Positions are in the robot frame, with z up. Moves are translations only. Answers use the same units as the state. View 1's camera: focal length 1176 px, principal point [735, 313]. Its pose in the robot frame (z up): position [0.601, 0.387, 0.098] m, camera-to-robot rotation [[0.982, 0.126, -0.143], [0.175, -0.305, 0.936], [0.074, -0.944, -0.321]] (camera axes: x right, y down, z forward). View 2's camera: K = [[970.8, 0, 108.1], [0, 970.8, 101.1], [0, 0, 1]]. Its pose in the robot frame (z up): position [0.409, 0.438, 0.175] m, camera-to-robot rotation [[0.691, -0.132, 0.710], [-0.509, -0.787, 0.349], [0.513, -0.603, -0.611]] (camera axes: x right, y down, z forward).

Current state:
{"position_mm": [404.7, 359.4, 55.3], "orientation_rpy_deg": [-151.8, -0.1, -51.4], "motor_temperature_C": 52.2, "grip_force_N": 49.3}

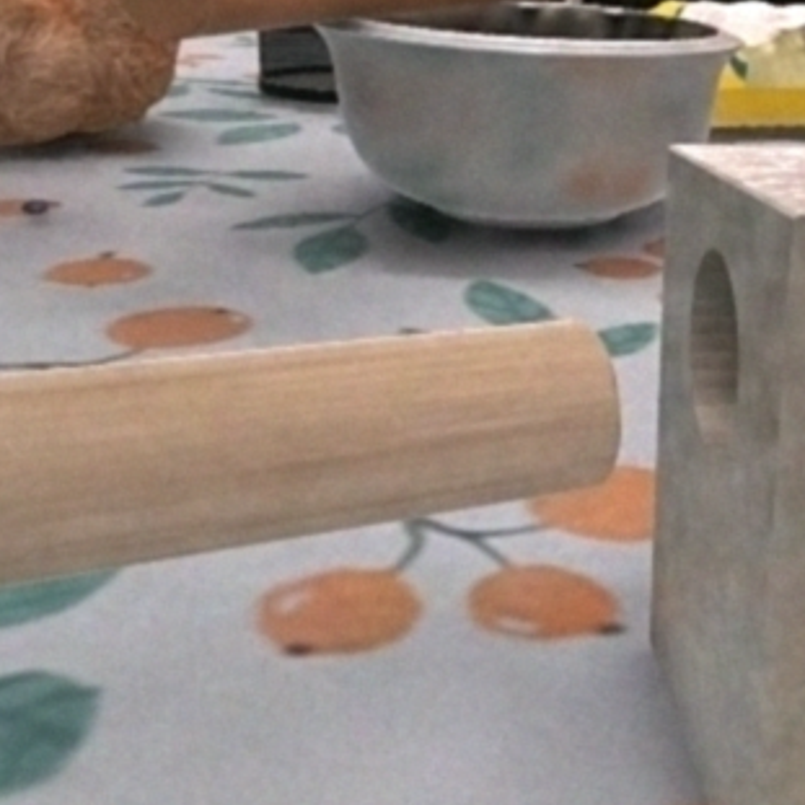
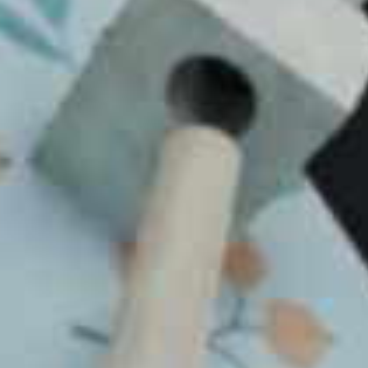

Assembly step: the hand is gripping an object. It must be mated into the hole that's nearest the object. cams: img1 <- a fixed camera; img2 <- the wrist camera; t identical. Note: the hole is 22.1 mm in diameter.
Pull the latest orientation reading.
[-151.8, -0.1, -51.4]
